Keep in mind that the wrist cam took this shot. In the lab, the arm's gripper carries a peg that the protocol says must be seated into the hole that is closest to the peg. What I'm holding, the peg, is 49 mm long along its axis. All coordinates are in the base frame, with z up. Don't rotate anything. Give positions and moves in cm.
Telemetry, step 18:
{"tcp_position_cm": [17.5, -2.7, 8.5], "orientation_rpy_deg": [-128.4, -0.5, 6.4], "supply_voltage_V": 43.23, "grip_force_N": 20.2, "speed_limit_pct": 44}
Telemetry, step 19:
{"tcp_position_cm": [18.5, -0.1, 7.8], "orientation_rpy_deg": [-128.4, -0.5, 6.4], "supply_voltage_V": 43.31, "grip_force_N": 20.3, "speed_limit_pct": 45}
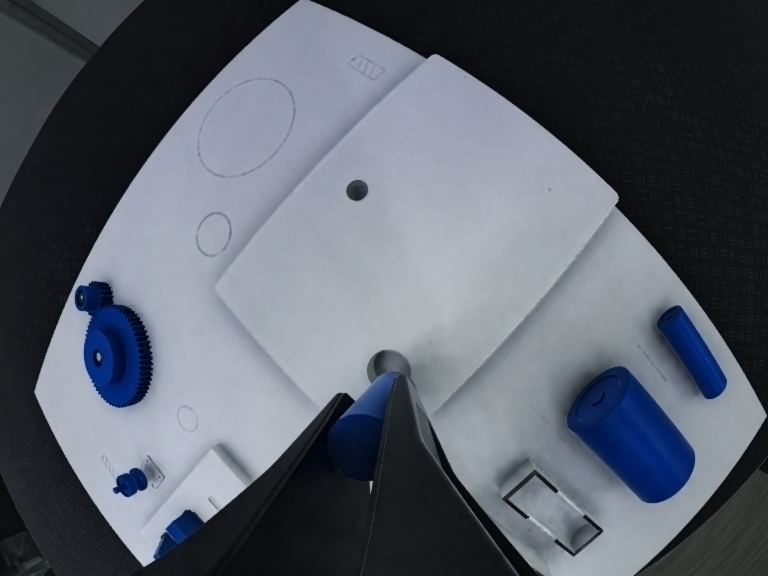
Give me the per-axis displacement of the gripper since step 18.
[1.0, 2.6, -0.7]
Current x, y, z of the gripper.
[18.5, -0.1, 7.8]
